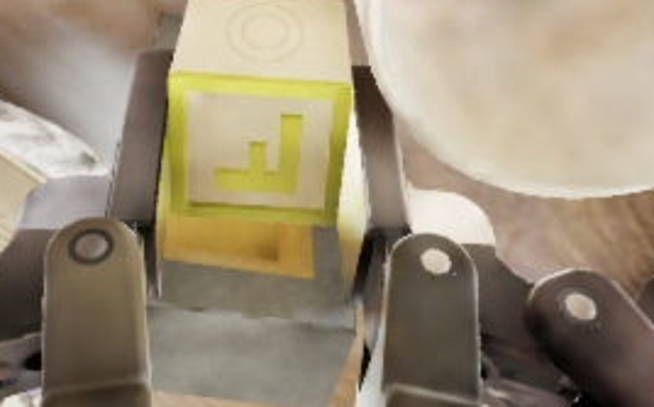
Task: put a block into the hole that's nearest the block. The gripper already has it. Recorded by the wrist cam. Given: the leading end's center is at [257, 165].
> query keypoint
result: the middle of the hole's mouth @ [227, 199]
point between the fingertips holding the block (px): [257, 95]
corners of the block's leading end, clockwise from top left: [191, 112], [331, 122], [336, 228], [170, 216]
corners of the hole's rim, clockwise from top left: [166, 141], [294, 162], [298, 265], [148, 243]
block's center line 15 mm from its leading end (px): [262, 99]
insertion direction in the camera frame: [-0.22, 0.83, 0.52]
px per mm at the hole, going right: 4.7
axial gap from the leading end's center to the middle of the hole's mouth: 19.3 mm
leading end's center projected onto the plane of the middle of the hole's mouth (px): [238, 238]
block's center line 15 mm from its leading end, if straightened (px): [274, 101]
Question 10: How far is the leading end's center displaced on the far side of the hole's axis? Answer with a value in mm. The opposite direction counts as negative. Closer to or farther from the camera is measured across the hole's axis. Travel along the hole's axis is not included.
-10.6
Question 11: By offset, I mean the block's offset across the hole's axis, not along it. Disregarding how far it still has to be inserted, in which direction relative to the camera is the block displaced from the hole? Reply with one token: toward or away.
toward
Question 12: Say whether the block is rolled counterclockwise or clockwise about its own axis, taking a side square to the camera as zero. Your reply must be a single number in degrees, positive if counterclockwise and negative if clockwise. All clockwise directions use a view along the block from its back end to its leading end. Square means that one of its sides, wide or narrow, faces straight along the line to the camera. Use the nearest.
0
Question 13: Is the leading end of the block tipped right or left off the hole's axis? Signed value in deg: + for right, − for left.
8
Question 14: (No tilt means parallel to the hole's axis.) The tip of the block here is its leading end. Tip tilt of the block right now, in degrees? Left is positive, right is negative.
-8°
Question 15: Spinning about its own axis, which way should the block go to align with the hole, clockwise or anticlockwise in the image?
It should go anticlockwise.
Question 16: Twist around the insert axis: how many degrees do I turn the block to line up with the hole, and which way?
2°, counterclockwise
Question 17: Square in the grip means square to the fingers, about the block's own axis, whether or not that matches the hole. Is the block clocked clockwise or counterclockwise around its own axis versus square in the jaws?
clockwise
